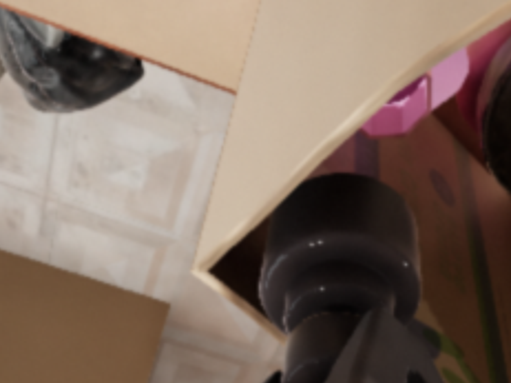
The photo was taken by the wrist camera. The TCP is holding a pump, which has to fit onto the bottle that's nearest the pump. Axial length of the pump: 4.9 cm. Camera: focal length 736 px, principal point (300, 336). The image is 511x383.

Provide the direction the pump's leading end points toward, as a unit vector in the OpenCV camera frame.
[0.06, -0.71, 0.70]
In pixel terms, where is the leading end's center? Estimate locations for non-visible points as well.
(342, 236)
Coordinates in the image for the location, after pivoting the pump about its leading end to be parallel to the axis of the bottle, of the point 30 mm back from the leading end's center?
(336, 324)
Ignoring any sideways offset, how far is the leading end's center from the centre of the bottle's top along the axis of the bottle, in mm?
72.6 mm
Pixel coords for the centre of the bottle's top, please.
(385, 97)
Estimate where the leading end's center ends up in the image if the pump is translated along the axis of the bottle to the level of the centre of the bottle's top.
(352, 91)
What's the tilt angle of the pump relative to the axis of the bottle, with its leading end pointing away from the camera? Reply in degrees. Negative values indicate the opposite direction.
0
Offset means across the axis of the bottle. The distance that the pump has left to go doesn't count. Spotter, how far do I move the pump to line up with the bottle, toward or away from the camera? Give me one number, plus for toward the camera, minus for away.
-2.1 mm
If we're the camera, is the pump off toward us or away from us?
toward us
